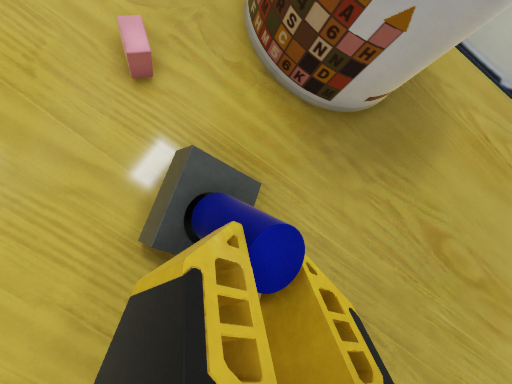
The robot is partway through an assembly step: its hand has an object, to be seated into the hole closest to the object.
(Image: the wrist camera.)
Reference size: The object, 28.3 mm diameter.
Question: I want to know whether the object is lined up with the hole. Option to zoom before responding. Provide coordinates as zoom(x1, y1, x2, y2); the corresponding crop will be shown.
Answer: zoom(150, 160, 340, 350)
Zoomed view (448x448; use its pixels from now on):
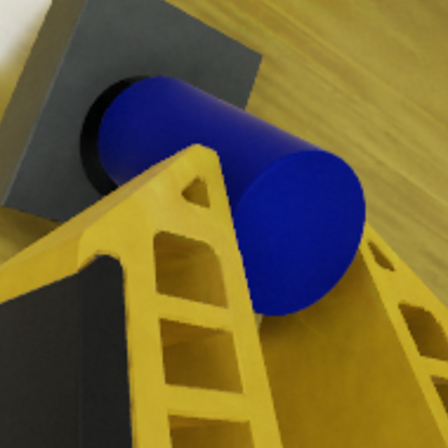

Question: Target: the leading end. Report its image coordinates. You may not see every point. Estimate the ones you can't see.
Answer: [155, 134]

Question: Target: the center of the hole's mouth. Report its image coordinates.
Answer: [142, 141]

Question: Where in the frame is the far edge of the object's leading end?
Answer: [206, 142]

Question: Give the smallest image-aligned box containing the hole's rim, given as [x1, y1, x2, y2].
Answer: [79, 76, 198, 207]

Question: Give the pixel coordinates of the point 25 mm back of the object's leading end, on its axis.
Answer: [205, 169]

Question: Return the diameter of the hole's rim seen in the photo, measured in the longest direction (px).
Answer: 133

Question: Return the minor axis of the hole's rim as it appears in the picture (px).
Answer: 117

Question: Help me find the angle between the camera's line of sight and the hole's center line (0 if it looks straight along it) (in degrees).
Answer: 27.8

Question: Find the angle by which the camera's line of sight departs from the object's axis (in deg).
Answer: 29.4

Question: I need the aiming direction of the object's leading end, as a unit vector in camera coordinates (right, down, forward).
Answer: [-0.52, -0.21, 0.83]

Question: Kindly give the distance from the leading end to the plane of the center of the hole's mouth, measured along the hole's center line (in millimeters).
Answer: 4.9

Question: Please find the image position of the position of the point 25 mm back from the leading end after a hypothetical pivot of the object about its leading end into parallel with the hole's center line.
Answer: [214, 142]

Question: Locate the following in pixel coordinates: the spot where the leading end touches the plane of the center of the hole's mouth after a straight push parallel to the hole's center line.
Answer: [145, 133]

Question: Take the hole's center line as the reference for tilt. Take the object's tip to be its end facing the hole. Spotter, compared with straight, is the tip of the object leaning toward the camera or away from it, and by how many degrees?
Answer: Away from the camera, 2.2°

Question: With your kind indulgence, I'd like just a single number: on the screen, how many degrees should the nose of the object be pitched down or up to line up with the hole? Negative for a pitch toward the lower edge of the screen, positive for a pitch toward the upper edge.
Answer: -13.2°

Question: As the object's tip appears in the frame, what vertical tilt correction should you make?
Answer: Tip tilted down

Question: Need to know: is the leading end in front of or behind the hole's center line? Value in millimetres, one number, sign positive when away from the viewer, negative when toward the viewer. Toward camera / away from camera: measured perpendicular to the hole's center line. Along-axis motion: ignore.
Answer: 0.5
